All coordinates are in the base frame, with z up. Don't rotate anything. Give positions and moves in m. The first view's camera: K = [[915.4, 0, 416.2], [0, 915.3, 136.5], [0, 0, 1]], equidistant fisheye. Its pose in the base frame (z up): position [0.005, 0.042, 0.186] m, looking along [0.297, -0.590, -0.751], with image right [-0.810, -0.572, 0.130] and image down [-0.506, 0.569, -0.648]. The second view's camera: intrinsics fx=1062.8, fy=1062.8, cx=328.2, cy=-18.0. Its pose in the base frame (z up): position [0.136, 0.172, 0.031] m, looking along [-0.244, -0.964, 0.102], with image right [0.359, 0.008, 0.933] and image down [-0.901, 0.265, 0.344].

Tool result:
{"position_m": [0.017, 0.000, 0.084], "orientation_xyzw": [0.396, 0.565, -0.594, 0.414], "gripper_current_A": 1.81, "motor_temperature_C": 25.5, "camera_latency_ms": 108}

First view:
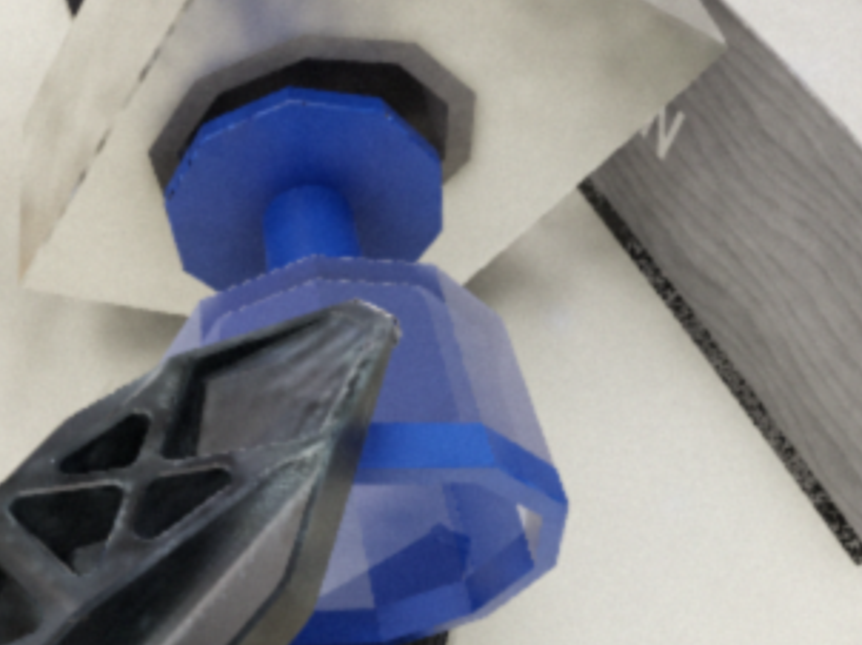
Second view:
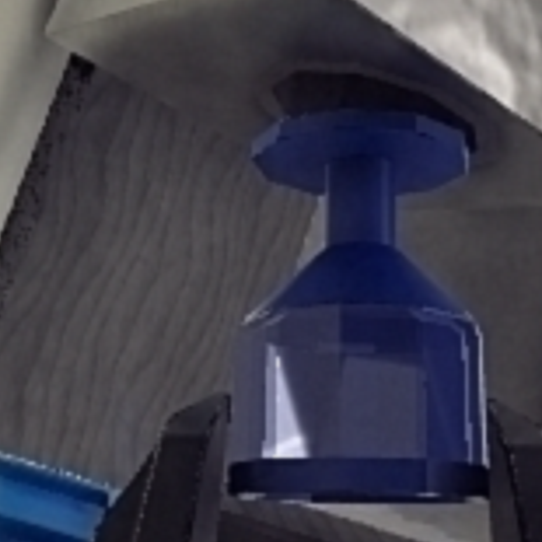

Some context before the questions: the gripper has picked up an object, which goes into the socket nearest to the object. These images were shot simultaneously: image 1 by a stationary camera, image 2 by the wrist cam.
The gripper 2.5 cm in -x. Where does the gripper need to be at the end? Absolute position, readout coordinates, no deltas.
[-0.008, 0.000, 0.084]
